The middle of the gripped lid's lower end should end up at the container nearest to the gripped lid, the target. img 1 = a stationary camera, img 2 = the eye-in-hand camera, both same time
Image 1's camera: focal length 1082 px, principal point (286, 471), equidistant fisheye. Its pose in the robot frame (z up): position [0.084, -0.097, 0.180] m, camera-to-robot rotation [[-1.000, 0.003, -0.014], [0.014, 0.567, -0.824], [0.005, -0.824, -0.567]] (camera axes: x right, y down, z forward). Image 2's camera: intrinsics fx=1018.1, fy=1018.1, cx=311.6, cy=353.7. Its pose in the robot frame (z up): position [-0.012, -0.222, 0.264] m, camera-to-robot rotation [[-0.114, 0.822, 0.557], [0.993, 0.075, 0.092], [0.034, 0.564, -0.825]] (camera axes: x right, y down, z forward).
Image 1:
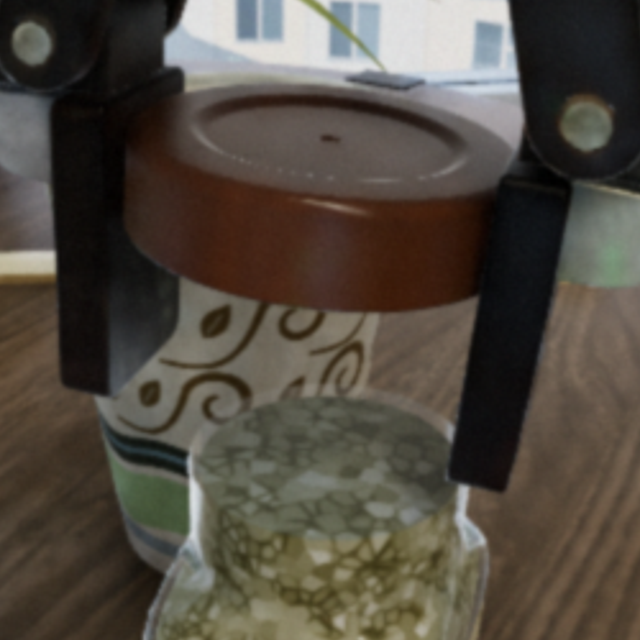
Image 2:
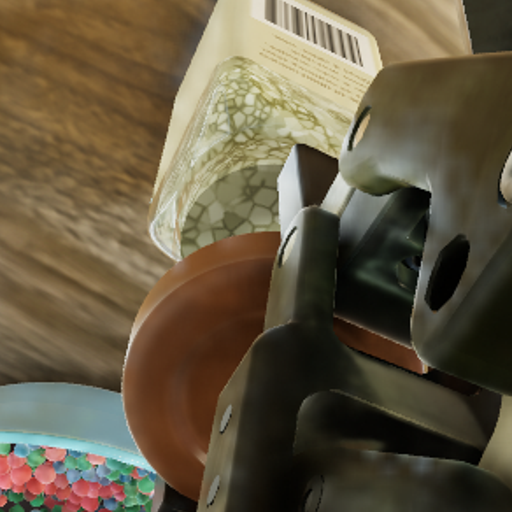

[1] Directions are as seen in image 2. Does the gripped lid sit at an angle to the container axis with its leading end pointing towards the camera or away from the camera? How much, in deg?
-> 5° away
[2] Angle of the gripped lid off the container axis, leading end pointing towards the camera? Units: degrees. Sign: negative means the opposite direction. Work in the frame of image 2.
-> -5
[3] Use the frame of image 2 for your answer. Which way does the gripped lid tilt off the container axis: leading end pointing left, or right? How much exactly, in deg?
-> 1° left
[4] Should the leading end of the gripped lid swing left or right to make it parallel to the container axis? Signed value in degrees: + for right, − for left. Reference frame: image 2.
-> 1
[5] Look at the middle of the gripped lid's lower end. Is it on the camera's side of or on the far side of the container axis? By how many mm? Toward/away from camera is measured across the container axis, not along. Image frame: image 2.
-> 2 mm to the far side
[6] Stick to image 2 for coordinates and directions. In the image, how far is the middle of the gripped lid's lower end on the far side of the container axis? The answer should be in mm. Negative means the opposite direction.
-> 2
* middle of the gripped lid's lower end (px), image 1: (319, 227)
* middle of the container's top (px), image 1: (331, 452)
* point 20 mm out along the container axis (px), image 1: (335, 313)
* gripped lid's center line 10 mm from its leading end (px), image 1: (328, 146)
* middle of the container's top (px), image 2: (273, 255)
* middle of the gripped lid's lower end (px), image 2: (272, 363)
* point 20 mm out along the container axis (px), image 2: (274, 314)
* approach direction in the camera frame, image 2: [-0.03, -0.56, 0.83]
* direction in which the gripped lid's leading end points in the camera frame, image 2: [-0.06, -0.50, 0.87]
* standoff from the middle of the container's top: 31 mm
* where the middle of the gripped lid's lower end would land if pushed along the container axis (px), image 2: (272, 265)
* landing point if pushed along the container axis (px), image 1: (314, 452)
